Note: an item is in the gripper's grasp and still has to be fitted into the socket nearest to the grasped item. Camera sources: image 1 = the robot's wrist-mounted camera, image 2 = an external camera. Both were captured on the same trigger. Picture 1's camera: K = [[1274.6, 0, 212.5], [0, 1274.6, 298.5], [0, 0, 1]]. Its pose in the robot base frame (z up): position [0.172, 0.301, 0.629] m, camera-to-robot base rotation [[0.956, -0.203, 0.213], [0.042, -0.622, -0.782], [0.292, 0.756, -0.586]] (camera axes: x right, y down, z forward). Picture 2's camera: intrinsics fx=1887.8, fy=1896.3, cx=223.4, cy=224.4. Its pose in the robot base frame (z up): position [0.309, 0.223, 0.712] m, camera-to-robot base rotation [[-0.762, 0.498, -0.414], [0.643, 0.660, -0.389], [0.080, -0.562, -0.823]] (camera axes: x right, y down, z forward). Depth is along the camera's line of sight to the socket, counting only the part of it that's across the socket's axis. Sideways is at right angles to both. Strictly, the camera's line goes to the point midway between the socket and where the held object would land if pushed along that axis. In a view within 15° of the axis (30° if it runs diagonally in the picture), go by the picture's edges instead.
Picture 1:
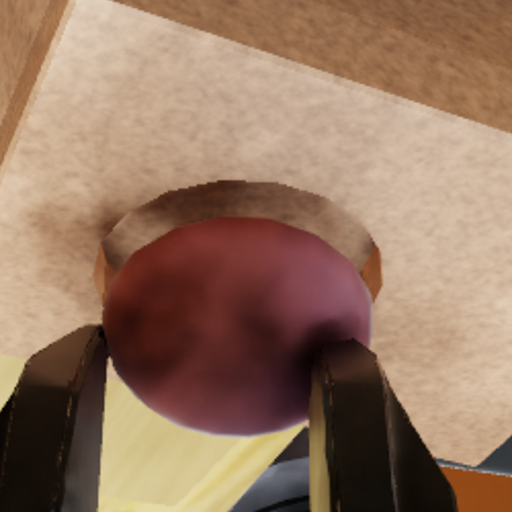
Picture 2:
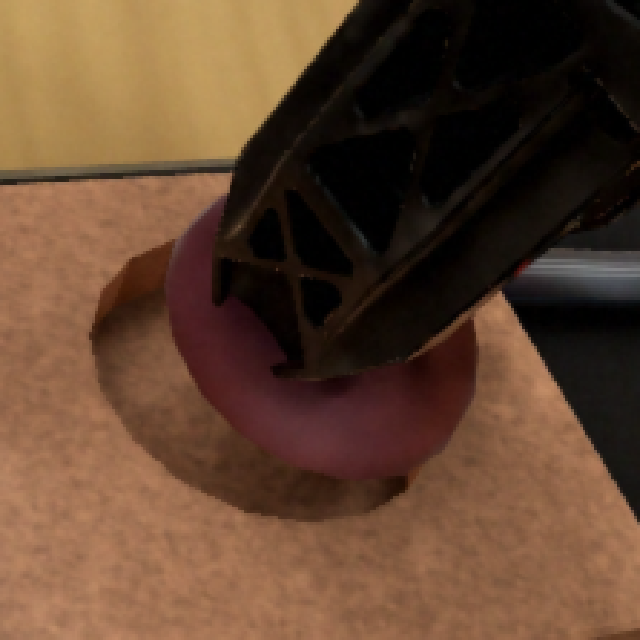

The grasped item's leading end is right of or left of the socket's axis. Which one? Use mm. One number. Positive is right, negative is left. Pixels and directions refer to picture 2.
3.1
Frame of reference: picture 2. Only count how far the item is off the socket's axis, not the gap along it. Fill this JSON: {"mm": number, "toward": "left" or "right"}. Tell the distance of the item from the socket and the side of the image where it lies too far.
{"mm": 3.1, "toward": "right"}
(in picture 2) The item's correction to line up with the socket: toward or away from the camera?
Away
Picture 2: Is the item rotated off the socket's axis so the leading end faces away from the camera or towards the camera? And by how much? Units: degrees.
3° away
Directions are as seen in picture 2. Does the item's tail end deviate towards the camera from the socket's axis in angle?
yes
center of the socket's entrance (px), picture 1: (238, 280)
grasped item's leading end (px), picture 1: (237, 312)
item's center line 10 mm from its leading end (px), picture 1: (237, 360)
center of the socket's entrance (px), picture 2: (267, 369)
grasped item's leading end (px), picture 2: (311, 340)
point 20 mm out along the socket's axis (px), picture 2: (322, 258)
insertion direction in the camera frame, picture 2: [-0.30, 0.69, 0.66]
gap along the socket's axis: 8.9 mm
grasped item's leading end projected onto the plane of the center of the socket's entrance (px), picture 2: (287, 387)
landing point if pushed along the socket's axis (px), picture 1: (237, 266)
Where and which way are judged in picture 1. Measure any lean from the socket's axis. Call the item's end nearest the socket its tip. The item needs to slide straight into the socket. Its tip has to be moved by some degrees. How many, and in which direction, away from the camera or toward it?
9 degrees, toward the camera.
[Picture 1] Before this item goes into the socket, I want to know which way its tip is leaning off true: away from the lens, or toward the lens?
Away from the lens
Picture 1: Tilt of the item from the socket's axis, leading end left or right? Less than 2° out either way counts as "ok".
ok
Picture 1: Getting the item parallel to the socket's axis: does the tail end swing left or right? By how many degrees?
0°
